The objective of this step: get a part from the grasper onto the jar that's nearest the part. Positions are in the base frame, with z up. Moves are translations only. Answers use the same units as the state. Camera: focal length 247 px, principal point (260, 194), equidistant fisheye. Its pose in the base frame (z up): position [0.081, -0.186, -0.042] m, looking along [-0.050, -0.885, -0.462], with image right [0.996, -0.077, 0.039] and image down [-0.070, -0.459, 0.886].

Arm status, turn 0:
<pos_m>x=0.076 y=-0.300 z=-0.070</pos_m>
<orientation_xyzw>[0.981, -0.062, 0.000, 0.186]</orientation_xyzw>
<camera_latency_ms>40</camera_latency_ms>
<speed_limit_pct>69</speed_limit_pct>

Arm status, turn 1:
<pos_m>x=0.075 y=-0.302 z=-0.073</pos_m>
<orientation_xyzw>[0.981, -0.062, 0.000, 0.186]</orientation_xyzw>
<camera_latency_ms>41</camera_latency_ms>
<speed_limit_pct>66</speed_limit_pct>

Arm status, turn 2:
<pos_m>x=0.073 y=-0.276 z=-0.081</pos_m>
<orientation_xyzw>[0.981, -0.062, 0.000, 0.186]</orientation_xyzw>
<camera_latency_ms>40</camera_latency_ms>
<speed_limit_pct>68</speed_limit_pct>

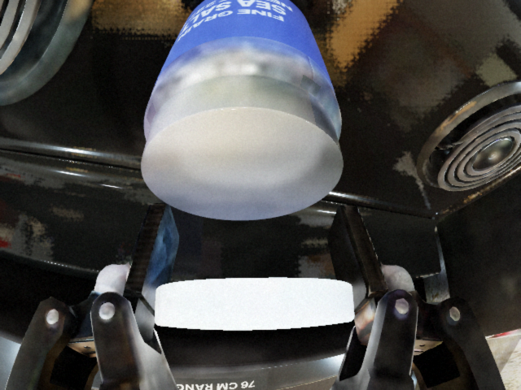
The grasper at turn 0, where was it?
x=0.076 y=-0.300 z=-0.070
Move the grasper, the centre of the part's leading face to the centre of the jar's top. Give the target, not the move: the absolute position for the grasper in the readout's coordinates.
x=0.073 y=-0.250 z=-0.111
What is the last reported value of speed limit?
68%
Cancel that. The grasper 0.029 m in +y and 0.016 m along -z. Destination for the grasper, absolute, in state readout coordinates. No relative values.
x=0.073 y=-0.247 z=-0.097
